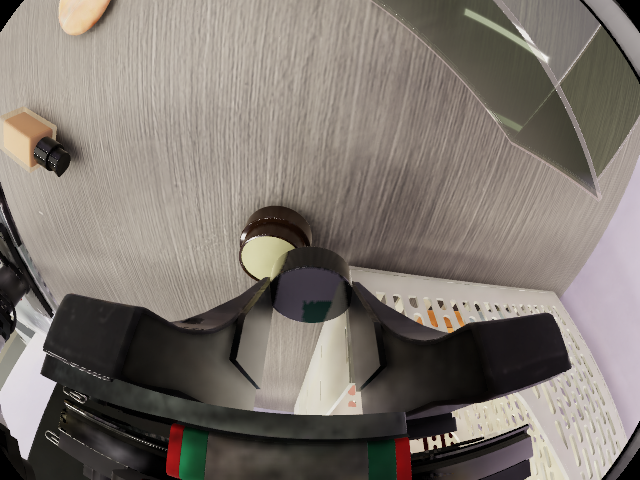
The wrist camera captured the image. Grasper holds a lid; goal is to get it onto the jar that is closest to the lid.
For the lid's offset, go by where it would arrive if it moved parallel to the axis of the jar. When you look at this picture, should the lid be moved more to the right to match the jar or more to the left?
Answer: left
